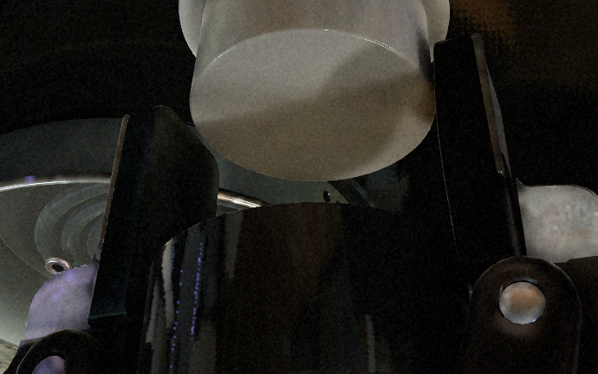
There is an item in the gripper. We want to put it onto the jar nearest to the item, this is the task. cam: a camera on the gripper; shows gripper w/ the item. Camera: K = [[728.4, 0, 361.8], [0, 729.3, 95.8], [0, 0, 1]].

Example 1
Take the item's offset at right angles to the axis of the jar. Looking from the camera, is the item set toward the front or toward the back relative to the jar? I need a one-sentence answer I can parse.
It is set toward the back.
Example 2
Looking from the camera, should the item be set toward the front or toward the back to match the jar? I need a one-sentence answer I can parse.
It should be set toward the front.
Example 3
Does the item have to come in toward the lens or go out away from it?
in
